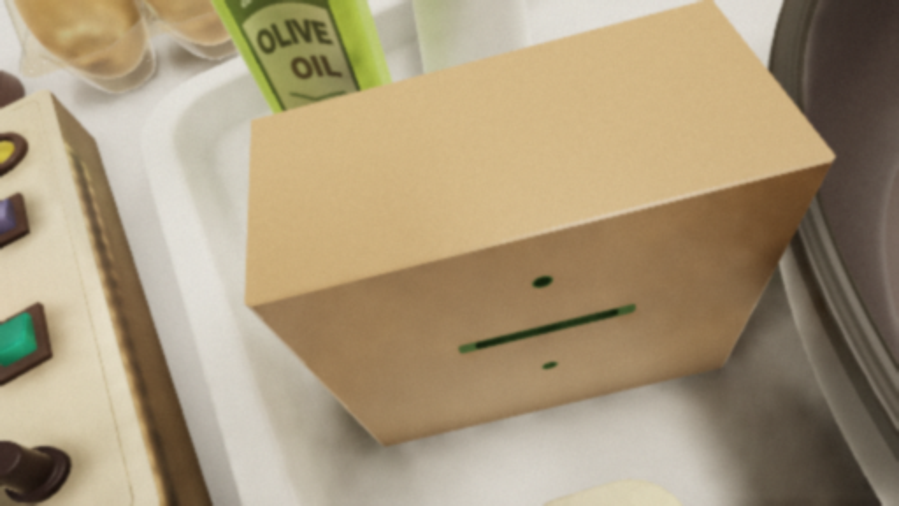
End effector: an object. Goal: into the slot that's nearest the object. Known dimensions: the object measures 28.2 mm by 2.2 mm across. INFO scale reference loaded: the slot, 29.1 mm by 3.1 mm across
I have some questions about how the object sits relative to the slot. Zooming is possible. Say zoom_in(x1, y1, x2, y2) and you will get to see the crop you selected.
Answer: zoom_in(380, 216, 670, 506)
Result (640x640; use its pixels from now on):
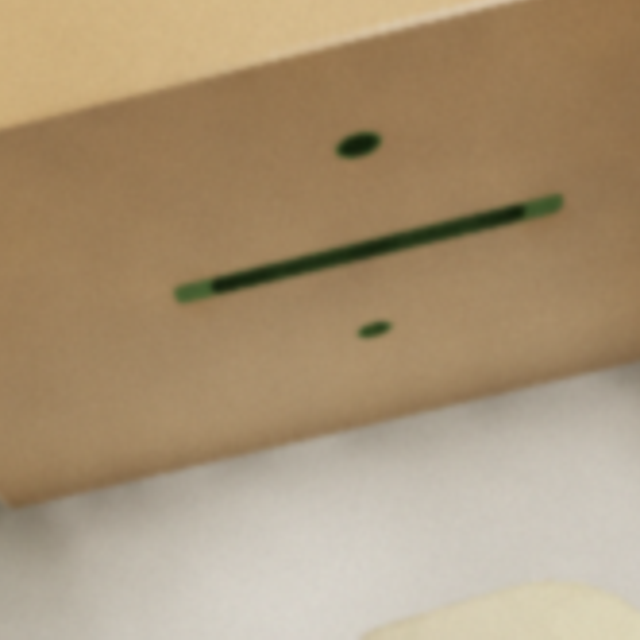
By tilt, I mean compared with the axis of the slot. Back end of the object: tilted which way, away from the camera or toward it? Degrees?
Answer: Toward the camera, 7°
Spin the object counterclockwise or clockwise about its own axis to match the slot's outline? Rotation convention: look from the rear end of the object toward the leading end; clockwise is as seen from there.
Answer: clockwise
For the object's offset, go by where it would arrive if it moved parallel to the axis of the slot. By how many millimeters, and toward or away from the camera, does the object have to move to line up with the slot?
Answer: 2.1 mm away from the camera.
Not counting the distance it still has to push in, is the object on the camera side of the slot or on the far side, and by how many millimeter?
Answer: On the camera side, 2.1 mm.
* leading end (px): [454, 605]
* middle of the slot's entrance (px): [367, 249]
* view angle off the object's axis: 73°
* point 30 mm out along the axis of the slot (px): [472, 591]
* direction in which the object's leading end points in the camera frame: [-0.15, -0.73, 0.67]
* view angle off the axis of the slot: 64°
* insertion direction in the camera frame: [-0.17, -0.80, 0.58]
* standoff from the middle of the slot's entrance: 0.0311 m
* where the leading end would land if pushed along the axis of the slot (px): [348, 244]
